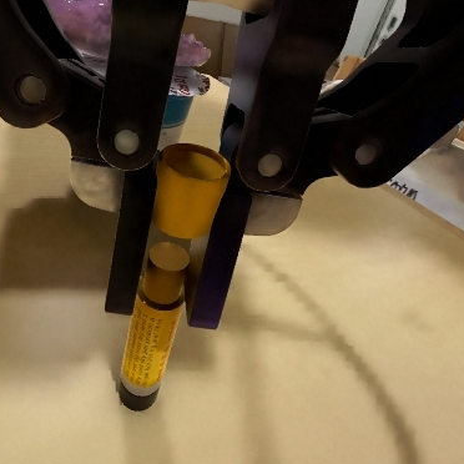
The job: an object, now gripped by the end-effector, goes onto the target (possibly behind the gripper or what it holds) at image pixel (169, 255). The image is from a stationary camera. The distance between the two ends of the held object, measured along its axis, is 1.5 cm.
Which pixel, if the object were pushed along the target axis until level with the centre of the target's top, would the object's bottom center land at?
[166, 277]
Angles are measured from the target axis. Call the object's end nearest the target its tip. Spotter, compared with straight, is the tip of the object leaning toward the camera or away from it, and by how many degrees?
Away from the camera, 5°
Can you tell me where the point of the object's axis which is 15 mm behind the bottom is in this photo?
[195, 161]
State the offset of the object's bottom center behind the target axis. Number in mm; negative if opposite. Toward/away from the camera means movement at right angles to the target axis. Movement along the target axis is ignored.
-8.5
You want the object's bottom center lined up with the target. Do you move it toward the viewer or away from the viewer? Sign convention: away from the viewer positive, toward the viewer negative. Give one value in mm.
8.5
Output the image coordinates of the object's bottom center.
[181, 216]
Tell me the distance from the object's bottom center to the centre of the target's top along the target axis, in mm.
19.7 mm
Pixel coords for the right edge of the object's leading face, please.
[213, 224]
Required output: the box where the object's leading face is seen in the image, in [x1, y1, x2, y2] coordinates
[148, 195, 213, 240]
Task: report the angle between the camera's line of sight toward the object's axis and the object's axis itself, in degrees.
51°
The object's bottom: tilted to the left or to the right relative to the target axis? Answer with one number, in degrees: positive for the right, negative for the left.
-1
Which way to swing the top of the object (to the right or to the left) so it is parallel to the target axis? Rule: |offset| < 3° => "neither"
neither
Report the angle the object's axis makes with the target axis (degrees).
5°
